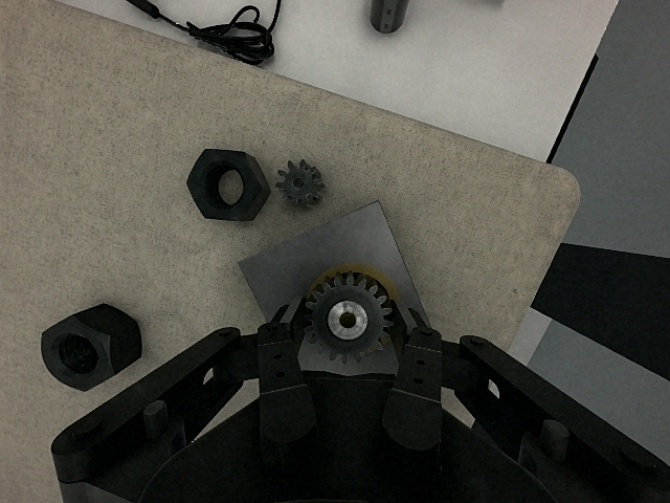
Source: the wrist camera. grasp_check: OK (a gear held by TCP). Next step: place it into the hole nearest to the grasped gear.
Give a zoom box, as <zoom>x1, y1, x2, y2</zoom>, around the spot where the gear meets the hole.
<zoom>270, 220, 440, 390</zoom>
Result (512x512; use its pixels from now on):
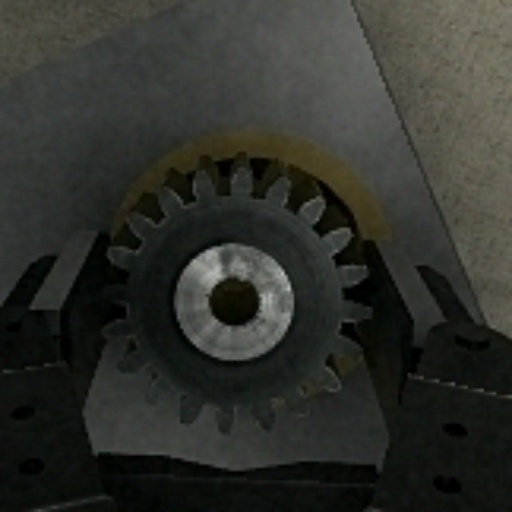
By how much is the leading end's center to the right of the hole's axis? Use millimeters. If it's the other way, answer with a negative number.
-3.1
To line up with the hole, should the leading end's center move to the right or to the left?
Right
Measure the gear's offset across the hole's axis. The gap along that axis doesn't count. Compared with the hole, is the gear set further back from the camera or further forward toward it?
Further forward
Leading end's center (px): [234, 270]
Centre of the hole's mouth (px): [249, 272]
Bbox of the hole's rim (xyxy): [132, 157, 368, 382]
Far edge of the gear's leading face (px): [233, 387]
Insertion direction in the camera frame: [0.06, -0.15, 0.99]
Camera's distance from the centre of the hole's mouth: 16.9 cm
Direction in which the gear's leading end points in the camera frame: [0.06, -0.07, 1.00]
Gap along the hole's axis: 4.5 mm
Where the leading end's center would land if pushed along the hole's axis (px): [234, 262]
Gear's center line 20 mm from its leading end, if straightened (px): [233, 311]
